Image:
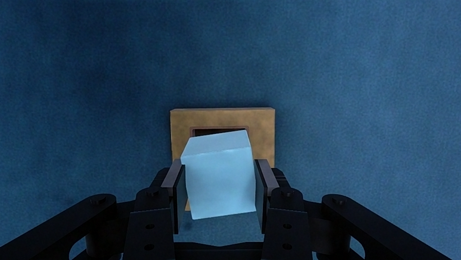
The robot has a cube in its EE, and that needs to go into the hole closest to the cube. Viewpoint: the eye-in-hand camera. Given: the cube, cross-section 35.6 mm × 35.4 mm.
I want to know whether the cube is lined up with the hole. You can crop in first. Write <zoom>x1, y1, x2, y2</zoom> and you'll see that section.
<zoom>150, 100, 270, 220</zoom>
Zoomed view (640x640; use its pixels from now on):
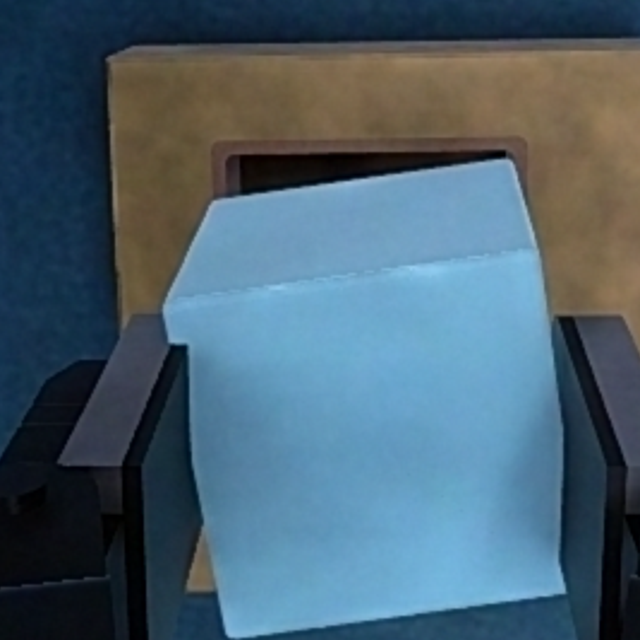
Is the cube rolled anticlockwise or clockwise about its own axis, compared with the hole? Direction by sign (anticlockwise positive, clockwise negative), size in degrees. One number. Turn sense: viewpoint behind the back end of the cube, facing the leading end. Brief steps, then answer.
Across its leading end, its midline runs from (235, 341) to (531, 299)
Matched to the hole, that would run from (233, 323) to (532, 318)
So it's rolled about 7° anticlockwise
Answer: 7
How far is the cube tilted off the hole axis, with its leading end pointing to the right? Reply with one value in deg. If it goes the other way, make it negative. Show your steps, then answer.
Leading end at (383, 320)
30 mm back along its center line: (378, 424)
If it were straight, that would be at (378, 399)
The difference has a component of 0.0 px to the right
At about 10.06 px/mm, that's 0.0 / 10.06 = 0.0 mm
Its back end leans asin(0.0 / 30) = 0° that way
Answer: 0
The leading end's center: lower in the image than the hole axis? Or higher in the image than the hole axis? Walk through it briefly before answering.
Leading end at (383, 320), hole at (372, 293)
Gap along the axis ≈ 19.5 mm
Pushed straight in, it lands at (385, 281)
Its miss has a component of 11.3 px toward the top of the picture
Scale that way ≈ 7.43 px/mm
Offset = 11.3 / 7.43 = 1.5 mm
Answer: higher
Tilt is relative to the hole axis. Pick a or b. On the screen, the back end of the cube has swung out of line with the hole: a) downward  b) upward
a
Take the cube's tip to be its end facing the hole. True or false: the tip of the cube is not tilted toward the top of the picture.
False
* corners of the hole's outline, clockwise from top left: (225, 154), (513, 150), (515, 427), (234, 432)
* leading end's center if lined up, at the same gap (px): (368, 333)
